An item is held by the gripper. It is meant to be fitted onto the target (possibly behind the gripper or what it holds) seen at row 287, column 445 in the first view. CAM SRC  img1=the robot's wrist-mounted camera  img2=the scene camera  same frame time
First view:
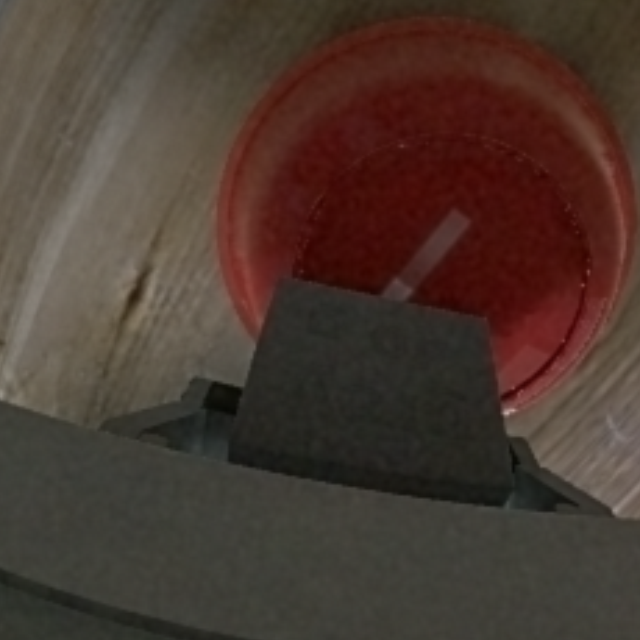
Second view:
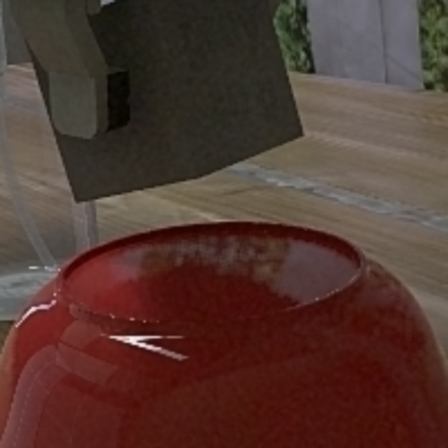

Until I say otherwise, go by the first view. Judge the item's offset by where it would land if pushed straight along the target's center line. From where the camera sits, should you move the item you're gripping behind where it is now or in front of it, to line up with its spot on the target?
In front
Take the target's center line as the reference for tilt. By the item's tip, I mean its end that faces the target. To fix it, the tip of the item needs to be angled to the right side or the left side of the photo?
It needs to be angled to the left side.
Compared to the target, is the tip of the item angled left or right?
Right.
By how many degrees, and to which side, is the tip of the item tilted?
3° to the right
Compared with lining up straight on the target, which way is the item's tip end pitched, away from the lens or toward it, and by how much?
Toward the lens, 14°
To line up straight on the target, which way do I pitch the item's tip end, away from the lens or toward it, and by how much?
Away from the lens, 14°
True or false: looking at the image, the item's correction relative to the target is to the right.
True
